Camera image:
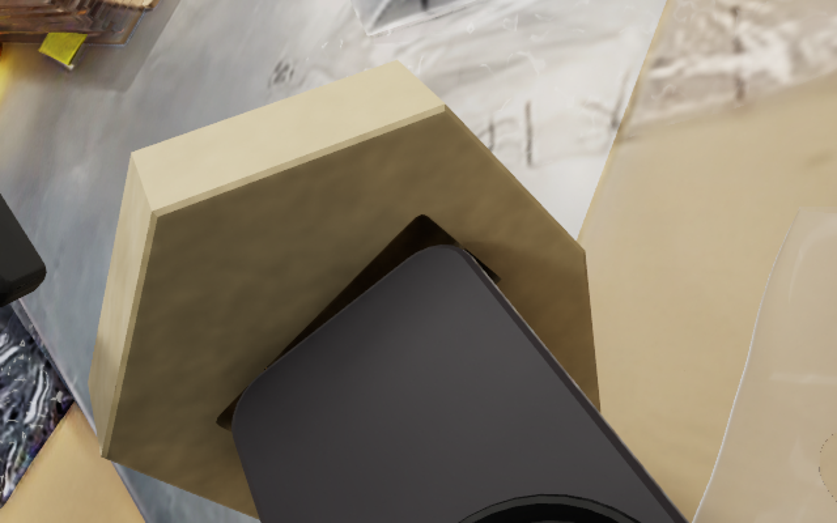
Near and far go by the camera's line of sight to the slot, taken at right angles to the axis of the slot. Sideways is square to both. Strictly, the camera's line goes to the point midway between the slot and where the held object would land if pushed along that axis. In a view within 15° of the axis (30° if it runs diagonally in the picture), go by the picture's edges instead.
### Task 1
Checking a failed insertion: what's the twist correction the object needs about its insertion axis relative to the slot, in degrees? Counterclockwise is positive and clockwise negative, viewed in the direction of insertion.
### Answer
8.5°
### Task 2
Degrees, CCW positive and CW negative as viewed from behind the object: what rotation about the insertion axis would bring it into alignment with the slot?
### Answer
8.5°
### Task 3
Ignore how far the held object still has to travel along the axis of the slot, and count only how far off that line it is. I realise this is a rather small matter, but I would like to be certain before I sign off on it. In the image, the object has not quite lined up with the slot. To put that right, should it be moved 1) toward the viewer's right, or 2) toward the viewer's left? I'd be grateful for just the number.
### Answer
2
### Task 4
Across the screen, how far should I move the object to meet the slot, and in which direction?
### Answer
0.8 mm to the left
